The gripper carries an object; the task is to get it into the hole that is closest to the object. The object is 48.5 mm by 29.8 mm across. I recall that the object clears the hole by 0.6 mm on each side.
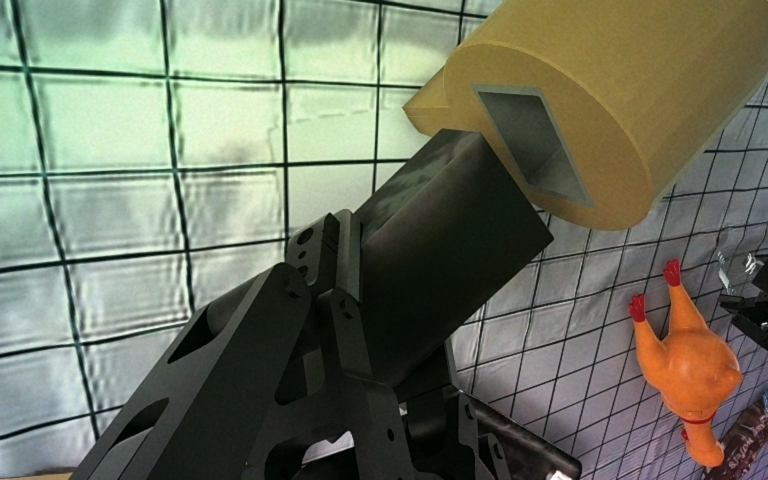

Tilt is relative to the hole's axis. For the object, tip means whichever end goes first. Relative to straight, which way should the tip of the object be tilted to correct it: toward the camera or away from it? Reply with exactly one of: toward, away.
away
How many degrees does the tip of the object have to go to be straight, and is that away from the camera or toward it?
5°, away from the camera
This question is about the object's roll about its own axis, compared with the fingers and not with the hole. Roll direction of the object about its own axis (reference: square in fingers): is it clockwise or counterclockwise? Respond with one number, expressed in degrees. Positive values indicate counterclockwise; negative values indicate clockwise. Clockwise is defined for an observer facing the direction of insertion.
+11
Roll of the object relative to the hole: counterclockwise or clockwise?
Counterclockwise
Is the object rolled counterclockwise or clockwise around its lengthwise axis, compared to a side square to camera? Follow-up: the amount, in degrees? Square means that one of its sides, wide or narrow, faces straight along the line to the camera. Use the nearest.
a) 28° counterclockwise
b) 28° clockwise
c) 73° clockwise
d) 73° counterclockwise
b
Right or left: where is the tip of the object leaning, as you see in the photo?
right
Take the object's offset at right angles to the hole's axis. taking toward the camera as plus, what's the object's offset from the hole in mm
+6.9 mm
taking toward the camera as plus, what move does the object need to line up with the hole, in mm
-6.9 mm
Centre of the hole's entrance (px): [532, 146]
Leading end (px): [498, 181]
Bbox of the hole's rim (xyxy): [476, 90, 588, 201]
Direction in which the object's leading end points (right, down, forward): [0.73, -0.68, 0.01]
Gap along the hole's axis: 2.12 cm
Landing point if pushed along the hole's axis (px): [538, 139]
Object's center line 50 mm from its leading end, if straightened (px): [401, 284]
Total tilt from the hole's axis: 6°
